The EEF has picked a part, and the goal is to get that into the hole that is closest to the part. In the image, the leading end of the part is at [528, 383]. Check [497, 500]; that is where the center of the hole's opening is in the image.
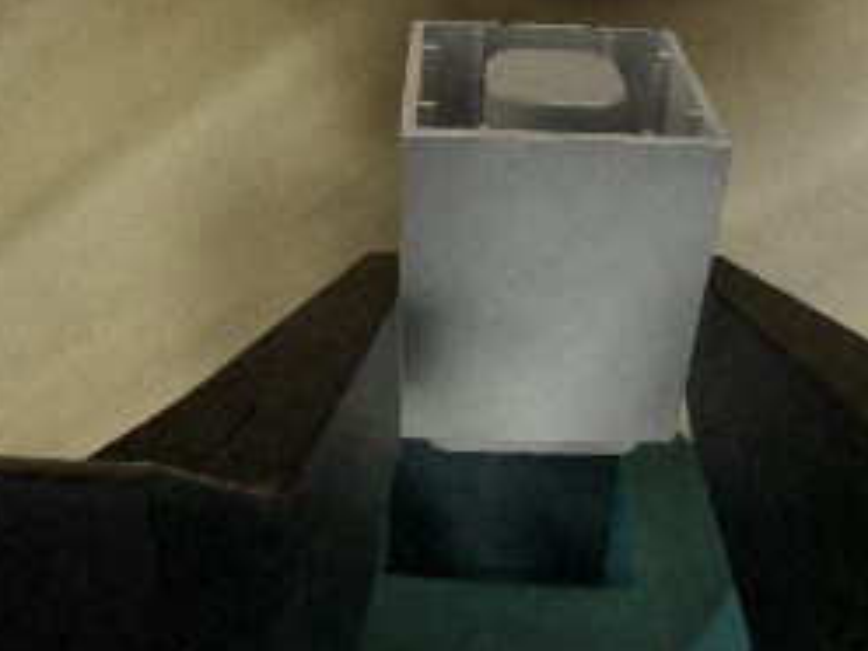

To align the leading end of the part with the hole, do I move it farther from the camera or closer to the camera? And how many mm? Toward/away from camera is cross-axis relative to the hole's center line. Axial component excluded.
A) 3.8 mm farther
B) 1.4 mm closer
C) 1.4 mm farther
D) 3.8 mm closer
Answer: D
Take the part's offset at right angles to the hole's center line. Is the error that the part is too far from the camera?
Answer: Yes
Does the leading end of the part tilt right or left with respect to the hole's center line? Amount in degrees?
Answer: left, 1°
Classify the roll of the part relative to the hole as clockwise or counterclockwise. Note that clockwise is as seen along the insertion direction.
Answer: counterclockwise
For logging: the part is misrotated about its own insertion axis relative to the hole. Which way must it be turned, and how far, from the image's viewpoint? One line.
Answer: clockwise 5 degrees
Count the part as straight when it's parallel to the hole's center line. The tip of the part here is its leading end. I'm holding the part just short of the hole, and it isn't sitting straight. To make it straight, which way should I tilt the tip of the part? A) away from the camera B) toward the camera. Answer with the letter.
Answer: B
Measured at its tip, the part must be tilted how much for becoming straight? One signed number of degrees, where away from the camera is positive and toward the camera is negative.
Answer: -12°
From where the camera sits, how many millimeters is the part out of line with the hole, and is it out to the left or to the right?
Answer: 3.2 mm, to the right
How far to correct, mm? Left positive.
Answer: 3.2 mm
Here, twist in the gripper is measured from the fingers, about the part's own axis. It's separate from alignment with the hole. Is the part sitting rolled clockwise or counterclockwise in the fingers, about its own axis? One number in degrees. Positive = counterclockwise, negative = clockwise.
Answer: -1
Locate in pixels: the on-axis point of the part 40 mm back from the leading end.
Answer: [553, 99]
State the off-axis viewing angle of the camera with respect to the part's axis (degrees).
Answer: 50°
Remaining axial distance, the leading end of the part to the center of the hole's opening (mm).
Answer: 15.9 mm
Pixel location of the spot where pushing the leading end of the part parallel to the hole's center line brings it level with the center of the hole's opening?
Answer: [522, 485]
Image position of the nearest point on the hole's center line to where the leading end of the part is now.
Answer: [503, 396]
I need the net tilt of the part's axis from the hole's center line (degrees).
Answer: 12°
